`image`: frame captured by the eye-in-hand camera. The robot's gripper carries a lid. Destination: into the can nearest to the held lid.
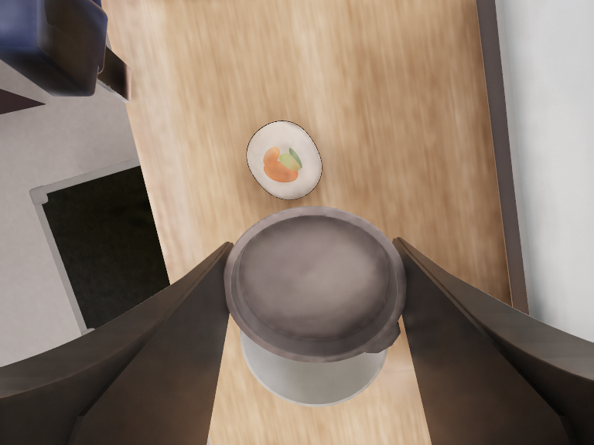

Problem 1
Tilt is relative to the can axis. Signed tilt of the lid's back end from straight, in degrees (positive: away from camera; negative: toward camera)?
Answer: +15.4°

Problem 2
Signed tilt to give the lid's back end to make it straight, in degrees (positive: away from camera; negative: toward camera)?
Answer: -15.4°

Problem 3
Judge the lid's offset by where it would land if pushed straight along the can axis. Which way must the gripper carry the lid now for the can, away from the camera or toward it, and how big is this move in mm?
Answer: Away from the camera, 28.9 mm.

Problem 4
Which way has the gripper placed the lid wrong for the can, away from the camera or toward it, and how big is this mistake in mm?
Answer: Toward the camera, 28.9 mm.
